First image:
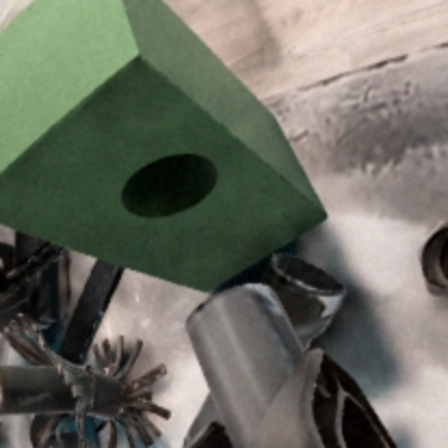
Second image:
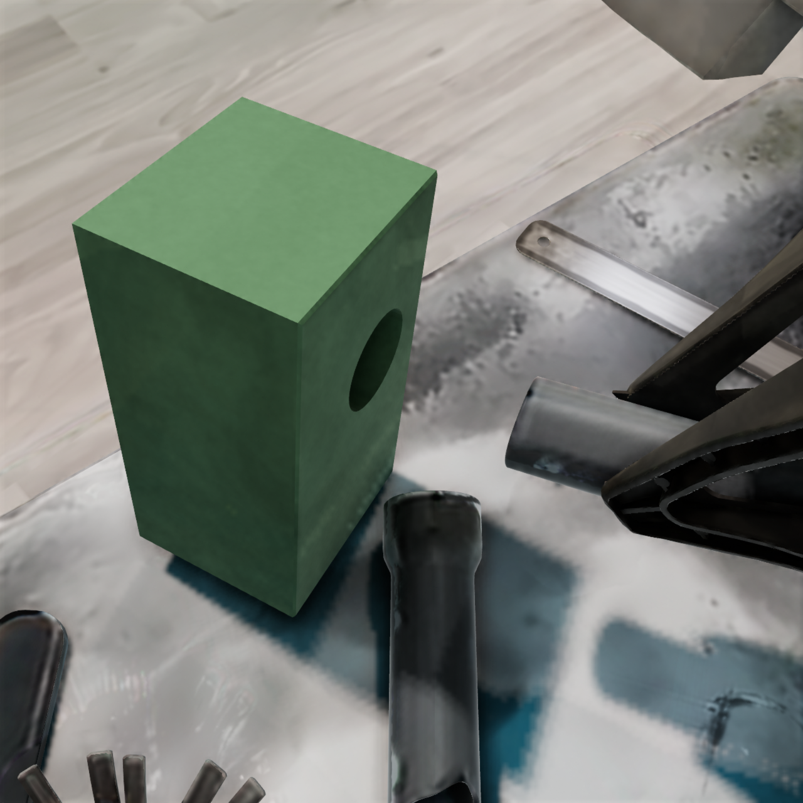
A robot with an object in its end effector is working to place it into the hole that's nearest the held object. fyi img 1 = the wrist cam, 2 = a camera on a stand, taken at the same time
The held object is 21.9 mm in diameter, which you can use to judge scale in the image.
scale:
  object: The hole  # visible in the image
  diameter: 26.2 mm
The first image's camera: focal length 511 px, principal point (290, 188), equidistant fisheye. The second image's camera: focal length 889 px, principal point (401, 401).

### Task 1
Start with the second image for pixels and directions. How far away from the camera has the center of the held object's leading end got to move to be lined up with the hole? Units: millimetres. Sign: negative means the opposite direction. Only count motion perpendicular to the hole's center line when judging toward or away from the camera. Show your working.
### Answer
The second image: leading end at (519, 421), hole at (376, 360)
The first image: leading end at (229, 308), hole at (170, 187)
Let g be the gap along the axis, d the offset away from the second image's camera, and s the offset downward in the second image
s ≈ -0.6 mm
In the second image it looks 35.5 mm out along the axis: 0.96 g + 0.28 d = 35.5
In the first image it looks 3.1 mm across the axis (right is positive): 0.93 d - 0.37 s = 3.1
Solving: g = 36.1 mm, d = 3.1 mm
Answer: -3.1

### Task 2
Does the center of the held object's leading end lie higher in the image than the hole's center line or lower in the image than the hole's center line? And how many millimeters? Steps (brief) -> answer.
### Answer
Leading end at (519, 421), hole at (376, 360)
Gap along the axis ≈ 36.1 mm
Pushed straight in, it lands at (380, 359)
Its miss has a component of 2.3 px toward the top of the picture
Scale that way ≈ 4.23 px/mm
Offset = 2.3 / 4.23 = 0.5 mm
Answer: Higher, 0.5 mm

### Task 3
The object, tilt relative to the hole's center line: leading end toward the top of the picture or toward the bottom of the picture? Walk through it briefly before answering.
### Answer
Leading end at (519, 421)
50 mm back along its center line: (744, 487)
If it were straight, that would be at (732, 515)
The difference has a component of 29.5 px toward the top of the picture
At about 4.67 px/mm, that's 29.5 / 4.67 = 6.3 mm
Its rear end leans asin(6.3 / 50) = 7° that way, so its leading end points toward the bottom of the picture
Answer: Down

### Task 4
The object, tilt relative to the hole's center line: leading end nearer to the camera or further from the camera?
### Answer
Further
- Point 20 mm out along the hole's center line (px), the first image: (193, 253)
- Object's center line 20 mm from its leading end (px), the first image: (263, 385)
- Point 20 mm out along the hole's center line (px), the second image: (453, 394)
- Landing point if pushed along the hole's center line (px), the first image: (181, 185)
